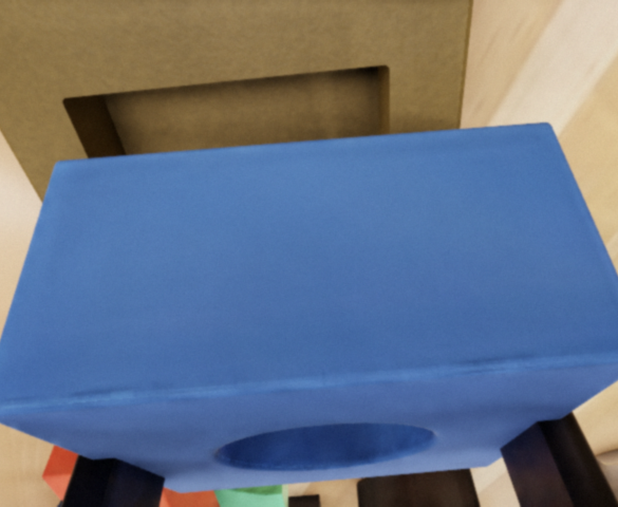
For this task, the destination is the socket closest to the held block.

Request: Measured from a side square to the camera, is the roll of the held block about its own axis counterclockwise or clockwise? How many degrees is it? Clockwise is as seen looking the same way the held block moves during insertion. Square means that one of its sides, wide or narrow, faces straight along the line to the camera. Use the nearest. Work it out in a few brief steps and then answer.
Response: Across its leading end, its midline runs from (142, 280) to (490, 251)
Square to the camera, that would run from (141, 278) to (489, 252)
So it's rolled about 1° counterclockwise
Final answer: 1° counterclockwise
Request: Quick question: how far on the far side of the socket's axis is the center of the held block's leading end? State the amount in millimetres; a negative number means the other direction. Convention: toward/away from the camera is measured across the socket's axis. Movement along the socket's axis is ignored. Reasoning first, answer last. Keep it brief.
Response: Leading end at (317, 265), socket at (254, 214)
Gap along the axis ≈ 33.7 mm
Pushed straight in, it lands at (312, 180)
Its miss has a component of 36.0 px towards the camera
Scale that way ≈ 3.02 px/mm
Offset = 36.0 / 3.02 = 11.9 mm
Final answer: -11.9
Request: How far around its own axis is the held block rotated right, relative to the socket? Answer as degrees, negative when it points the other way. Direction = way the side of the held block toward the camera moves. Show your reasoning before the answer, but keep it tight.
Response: Across its leading end, its midline runs from (142, 280) to (490, 251)
Matched to the socket, that would run from (144, 282) to (491, 248)
So it's rolled about 2° right
Final answer: +2
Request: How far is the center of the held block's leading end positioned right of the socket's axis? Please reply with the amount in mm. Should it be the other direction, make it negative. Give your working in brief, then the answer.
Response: Leading end at (317, 265), socket at (254, 214)
Gap along the axis ≈ 33.7 mm
Pushed straight in, it lands at (312, 180)
Its miss has a component of 57.1 px right
Scale that way ≈ 3.66 px/mm
Offset = 57.1 / 3.66 = 15.6 mm
Final answer: +15.6
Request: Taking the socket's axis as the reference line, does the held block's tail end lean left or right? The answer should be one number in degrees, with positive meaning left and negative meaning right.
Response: -3
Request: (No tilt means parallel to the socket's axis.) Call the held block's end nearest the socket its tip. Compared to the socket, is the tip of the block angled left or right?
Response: Left.
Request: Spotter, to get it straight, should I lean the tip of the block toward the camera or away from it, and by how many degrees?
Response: Away from the camera, 17°
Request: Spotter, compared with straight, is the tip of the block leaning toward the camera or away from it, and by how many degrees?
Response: Toward the camera, 17°
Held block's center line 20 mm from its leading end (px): (324, 354)
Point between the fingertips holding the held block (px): (324, 340)
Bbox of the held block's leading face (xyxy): [51, 118, 552, 344]
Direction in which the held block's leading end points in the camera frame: [-0.08, -0.85, 0.53]
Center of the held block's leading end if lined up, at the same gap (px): (246, 302)
